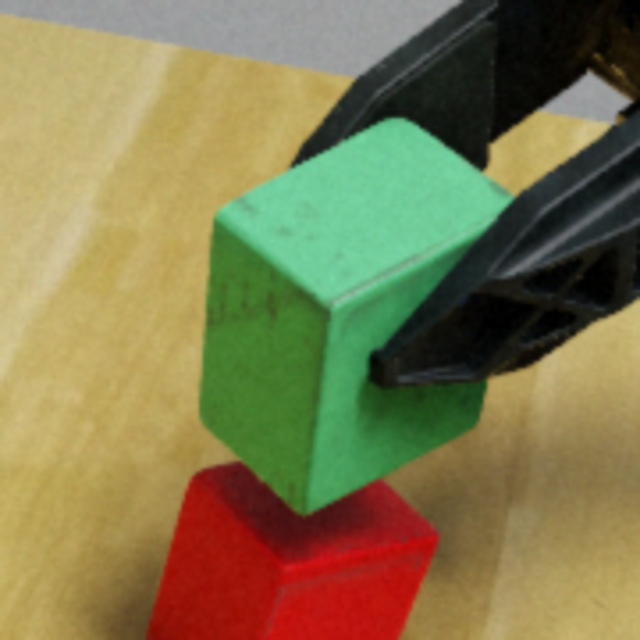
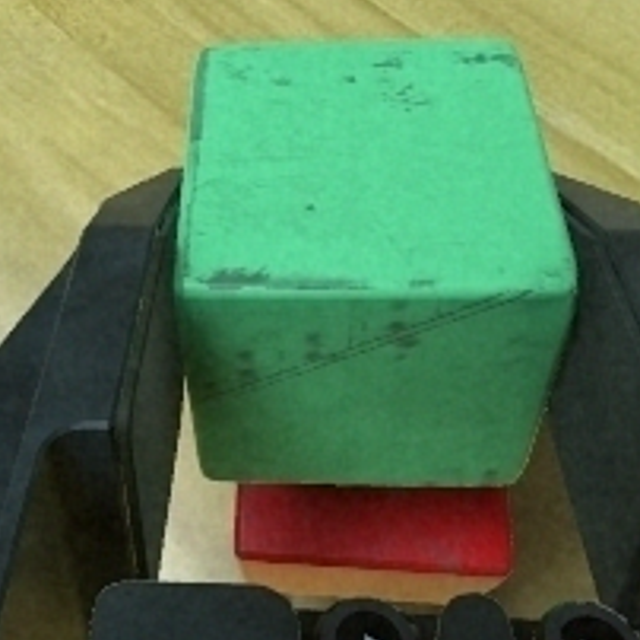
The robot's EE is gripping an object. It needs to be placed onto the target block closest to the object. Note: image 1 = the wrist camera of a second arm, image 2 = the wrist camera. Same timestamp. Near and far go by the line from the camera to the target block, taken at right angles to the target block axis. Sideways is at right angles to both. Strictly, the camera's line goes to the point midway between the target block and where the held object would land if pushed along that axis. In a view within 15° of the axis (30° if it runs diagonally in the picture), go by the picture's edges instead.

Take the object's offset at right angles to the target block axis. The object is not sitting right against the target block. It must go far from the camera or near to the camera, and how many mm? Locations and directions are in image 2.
Near to the camera, by 4.5 mm.
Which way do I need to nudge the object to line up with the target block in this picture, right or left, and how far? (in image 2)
Right, 4.8 mm
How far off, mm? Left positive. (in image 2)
4.8 mm
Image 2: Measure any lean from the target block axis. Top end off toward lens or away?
away
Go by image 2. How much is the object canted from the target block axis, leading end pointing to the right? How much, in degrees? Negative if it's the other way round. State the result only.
4
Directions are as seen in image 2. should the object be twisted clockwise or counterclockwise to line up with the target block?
clockwise
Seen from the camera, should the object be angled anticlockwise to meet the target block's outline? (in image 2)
No
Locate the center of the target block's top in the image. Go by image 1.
(316,499)
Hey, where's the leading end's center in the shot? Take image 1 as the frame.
(334,426)
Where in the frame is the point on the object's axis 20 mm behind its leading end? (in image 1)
(349,322)
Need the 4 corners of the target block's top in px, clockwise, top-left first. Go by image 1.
(189,467), (343,437), (446,533), (286,566)
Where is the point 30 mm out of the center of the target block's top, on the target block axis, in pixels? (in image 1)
(371,340)
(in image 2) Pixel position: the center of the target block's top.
(370,425)
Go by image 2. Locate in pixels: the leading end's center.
(350,354)
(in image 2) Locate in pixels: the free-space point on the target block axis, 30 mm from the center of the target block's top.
(386,362)
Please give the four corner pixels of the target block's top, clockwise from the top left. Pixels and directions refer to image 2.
(244,297), (496,306), (518,576), (230,558)
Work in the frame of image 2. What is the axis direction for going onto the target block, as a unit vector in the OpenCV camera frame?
[0.08, 0.49, 0.87]
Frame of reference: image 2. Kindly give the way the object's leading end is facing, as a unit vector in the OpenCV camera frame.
[0.07, 0.71, 0.70]
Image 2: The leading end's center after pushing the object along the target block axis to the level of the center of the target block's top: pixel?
(345,390)
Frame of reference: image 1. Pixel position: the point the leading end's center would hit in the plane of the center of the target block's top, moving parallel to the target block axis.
(304,513)
